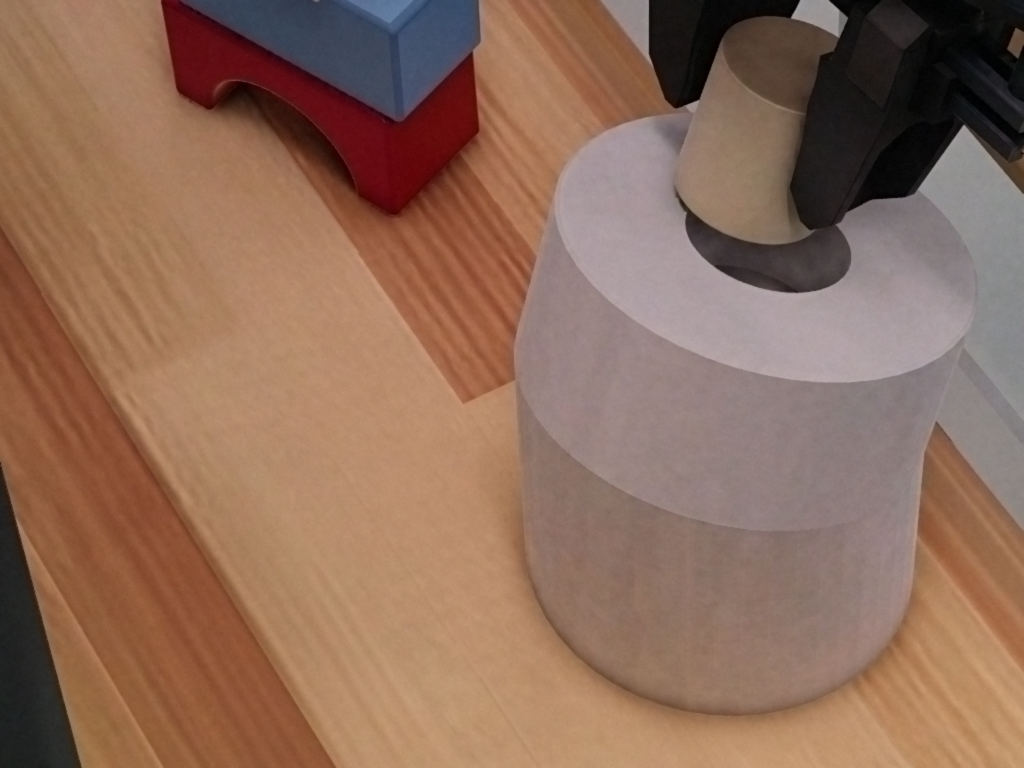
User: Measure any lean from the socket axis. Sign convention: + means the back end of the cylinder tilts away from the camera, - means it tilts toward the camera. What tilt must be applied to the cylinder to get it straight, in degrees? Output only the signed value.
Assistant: +2.3

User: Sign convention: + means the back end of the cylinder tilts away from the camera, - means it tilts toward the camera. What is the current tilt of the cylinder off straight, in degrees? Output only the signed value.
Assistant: -2.3

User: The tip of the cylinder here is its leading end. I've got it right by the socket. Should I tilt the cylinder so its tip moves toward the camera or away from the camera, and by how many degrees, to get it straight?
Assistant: Tip toward the camera, 2.3°

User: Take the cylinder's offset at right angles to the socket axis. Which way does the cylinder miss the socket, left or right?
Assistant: left

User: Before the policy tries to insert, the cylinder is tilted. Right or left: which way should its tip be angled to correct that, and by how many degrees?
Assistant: Right, 3.0 degrees

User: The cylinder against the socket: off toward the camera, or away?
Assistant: away

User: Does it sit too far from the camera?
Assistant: Yes.
